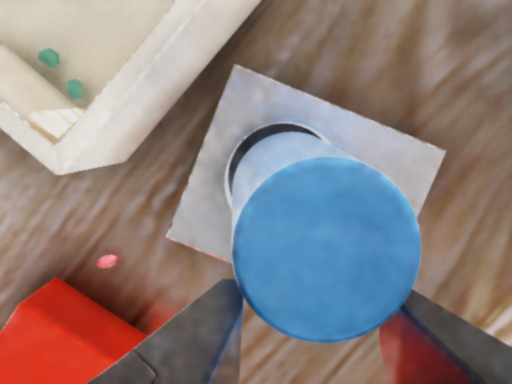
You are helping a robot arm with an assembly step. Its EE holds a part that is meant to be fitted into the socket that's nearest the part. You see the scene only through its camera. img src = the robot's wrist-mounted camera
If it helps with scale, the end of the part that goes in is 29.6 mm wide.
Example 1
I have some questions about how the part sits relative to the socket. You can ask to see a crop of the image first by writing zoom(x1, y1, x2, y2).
zoom(210, 60, 460, 310)
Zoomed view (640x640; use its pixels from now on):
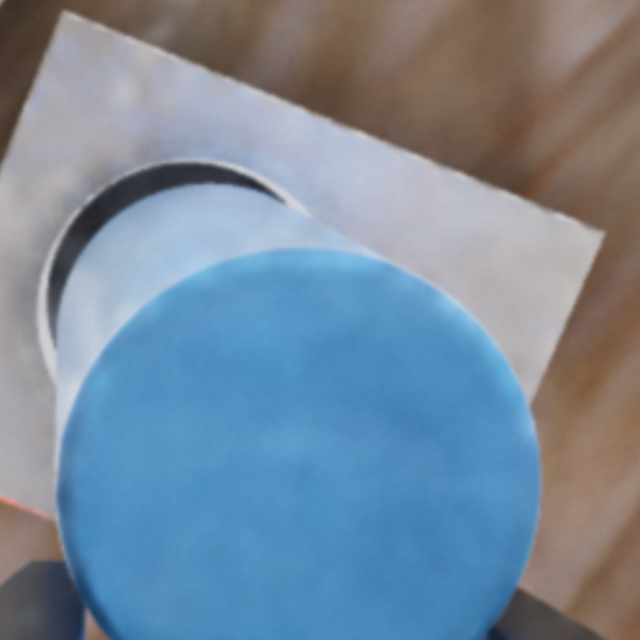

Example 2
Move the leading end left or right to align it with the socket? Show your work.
Leading end at [207, 334], socket at [191, 314]
Gap along the axis ≈ 2.1 mm
Pushed straight in, it lands at [206, 332]
Its miss has a component of 15.9 px right
Scale that way ≈ 10.09 px/mm
Offset = 15.9 / 10.09 = 1.6 mm
So: Left

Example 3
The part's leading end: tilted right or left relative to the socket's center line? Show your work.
Leading end at [207, 334]
50 mm back along its center line: [281, 452]
If it were straight, that would be at [239, 405]
The difference has a component of 42.3 px right
At about 15.2 px/mm, that's 42.3 / 15.2 = 2.8 mm
Its rear end leans asin(2.8 / 50) = 3° that way, so its leading end points left
So: Left

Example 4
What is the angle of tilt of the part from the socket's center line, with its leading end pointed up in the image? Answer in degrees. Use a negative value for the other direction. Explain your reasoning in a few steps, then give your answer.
Leading end at [207, 334]
50 mm back along its center line: [281, 452]
If it were straight, that would be at [239, 405]
The difference has a component of 47.1 px down in the image
At about 15.02 px/mm, that's 47.1 / 15.02 = 3.1 mm
Its rear end leans asin(3.1 / 50) = 4° that way, so its leading end points up in the image
So: 4

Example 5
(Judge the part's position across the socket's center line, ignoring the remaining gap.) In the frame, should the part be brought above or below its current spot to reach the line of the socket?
Above

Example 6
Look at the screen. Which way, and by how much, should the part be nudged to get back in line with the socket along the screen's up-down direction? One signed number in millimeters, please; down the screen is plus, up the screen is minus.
-1.8 mm
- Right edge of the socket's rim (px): [345, 314]
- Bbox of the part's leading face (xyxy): [57, 184, 357, 480]
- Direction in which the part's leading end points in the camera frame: [-0.04, -0.16, 0.99]
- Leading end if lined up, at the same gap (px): [191, 315]
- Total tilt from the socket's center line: 5 degrees
